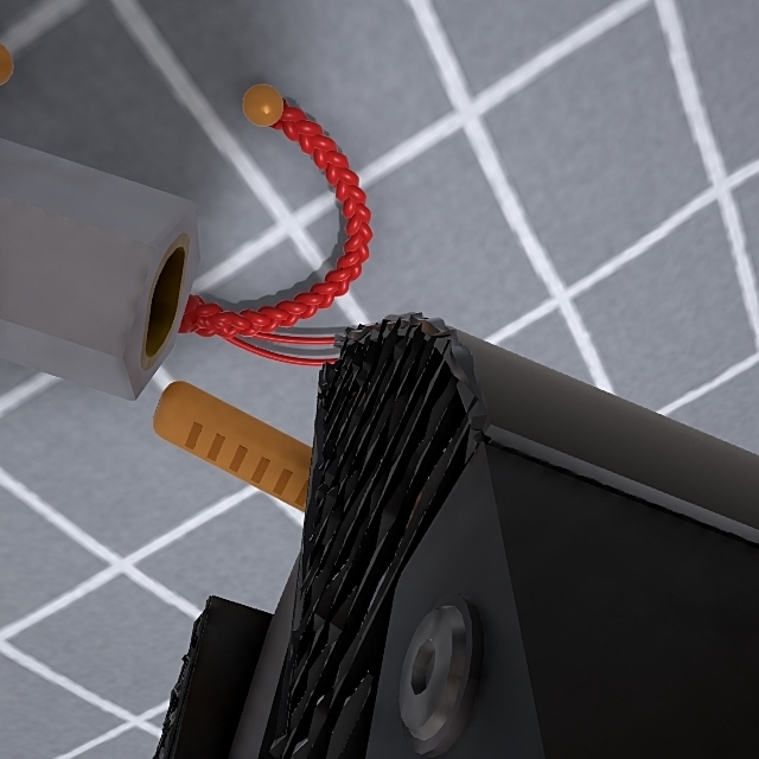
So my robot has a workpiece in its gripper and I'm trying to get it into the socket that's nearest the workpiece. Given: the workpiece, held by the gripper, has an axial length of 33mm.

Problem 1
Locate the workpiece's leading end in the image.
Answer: [159, 402]
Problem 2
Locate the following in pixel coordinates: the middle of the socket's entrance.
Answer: [165, 303]
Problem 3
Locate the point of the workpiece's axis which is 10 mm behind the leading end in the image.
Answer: [243, 446]
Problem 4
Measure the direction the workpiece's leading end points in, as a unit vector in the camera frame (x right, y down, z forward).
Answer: [-0.88, -0.47, -0.04]
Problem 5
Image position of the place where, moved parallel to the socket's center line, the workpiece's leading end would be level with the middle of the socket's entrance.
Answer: [139, 396]
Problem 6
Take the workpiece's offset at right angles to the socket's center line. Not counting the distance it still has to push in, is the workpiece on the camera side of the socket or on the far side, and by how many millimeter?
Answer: On the far side, 2.5 mm.
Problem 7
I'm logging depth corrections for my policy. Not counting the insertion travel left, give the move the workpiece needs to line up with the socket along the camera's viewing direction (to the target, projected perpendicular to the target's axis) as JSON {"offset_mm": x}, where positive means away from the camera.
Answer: {"offset_mm": -2.5}
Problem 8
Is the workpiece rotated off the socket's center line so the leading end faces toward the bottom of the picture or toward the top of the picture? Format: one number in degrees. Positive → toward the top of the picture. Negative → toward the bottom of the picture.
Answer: 10
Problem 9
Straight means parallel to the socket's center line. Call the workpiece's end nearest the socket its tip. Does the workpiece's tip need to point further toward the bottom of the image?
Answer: Yes
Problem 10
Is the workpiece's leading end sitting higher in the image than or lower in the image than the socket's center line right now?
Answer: lower
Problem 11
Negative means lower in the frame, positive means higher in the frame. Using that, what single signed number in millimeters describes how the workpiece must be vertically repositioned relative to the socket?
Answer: +10.1 mm
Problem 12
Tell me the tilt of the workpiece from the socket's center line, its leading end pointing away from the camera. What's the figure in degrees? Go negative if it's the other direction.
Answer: -2
